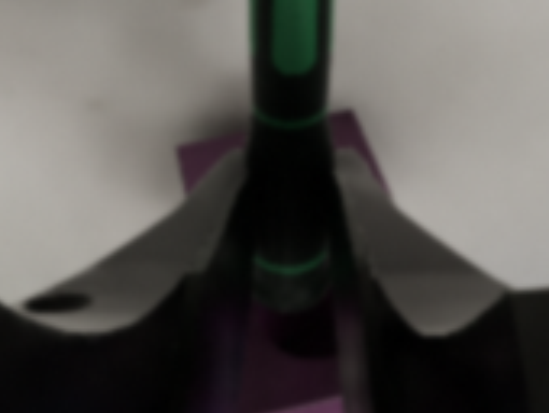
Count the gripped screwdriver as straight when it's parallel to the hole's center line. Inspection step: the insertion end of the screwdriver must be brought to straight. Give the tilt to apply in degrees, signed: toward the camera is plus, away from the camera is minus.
-4°
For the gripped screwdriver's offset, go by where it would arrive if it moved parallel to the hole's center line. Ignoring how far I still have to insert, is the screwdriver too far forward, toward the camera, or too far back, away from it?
It's too far back.
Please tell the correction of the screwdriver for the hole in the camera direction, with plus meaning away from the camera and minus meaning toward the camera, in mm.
-2 mm
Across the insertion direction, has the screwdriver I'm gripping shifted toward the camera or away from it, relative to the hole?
It has shifted away from the camera.
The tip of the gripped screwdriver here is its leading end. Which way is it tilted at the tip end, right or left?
left
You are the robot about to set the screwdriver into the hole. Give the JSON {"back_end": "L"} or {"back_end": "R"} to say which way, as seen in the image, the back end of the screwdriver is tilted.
{"back_end": "R"}
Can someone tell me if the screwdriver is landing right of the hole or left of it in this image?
It's landing left of it.
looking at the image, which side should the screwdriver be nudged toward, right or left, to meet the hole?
right
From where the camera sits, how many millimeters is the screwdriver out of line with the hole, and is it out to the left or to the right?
5 mm, to the left
